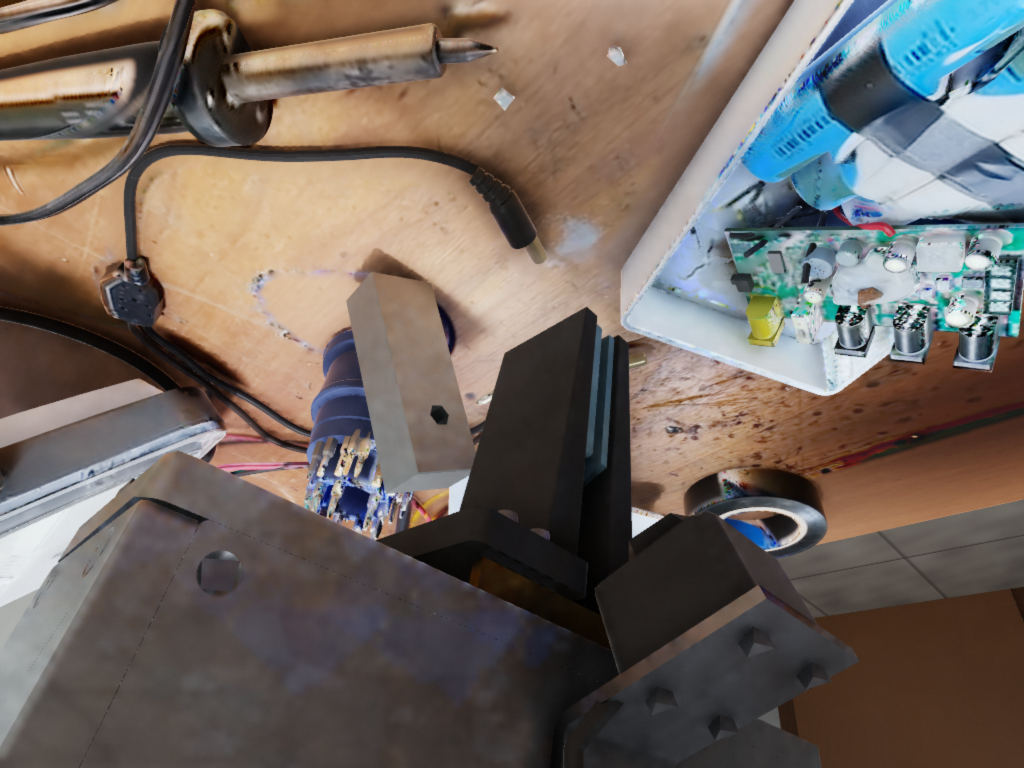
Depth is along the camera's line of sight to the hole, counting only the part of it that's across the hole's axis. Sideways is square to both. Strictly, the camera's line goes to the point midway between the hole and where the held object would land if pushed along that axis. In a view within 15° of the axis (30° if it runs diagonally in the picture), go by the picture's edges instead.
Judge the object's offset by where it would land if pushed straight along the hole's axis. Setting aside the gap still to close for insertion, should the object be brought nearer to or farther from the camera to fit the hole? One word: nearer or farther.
farther
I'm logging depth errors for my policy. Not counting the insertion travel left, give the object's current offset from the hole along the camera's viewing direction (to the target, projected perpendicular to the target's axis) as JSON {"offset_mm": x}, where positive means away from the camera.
{"offset_mm": -4.4}
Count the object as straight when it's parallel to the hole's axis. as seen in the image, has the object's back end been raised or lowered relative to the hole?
it's been lowered.
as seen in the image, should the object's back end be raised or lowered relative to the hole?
it should be raised.
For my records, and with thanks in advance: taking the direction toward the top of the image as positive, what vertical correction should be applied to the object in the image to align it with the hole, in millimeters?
+3.9 mm
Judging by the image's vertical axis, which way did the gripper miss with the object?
Down
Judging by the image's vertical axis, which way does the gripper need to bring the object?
Up
